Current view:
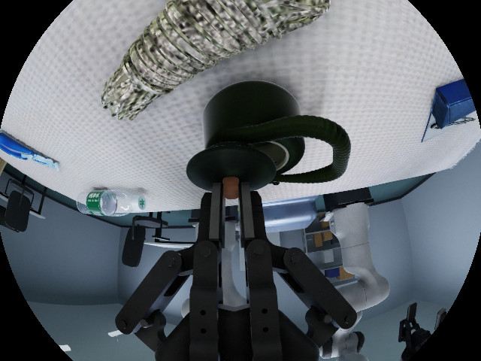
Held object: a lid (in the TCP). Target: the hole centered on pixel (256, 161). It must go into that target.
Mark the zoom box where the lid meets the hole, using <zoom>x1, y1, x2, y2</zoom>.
<zoom>120, 60, 310, 250</zoom>
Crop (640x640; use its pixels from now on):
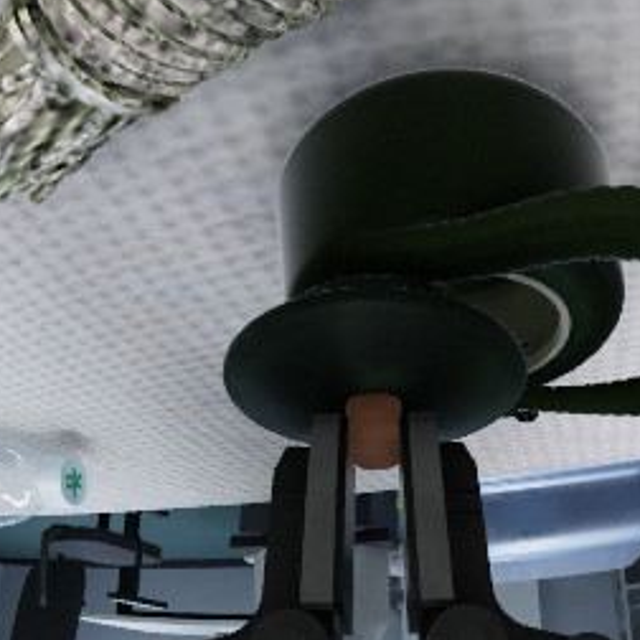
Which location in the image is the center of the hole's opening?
(459, 340)
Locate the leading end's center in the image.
(374, 338)
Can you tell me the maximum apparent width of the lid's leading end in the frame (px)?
198 px
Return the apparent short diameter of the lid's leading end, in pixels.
113 px
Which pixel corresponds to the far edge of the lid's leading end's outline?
(383, 386)
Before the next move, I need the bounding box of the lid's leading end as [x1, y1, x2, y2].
[276, 273, 473, 387]
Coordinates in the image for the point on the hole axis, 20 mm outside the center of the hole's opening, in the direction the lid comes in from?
(465, 412)
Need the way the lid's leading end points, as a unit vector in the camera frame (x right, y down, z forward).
[-0.03, -0.89, 0.46]
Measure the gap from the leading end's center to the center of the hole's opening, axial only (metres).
0.011 m
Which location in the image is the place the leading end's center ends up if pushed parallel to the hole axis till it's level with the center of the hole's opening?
(374, 297)
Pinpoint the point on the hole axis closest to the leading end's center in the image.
(462, 379)
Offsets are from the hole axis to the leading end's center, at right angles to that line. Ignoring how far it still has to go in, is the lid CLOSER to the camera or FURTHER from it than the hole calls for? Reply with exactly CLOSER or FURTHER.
CLOSER
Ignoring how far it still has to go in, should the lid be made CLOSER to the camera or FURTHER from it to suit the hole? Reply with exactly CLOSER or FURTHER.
FURTHER
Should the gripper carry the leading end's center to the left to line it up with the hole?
No
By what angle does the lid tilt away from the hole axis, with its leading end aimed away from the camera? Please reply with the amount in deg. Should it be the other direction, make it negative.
1
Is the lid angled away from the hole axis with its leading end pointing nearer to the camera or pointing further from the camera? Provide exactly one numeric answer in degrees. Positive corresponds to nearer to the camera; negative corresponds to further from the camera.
-1
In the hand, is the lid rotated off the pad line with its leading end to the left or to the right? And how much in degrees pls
0°
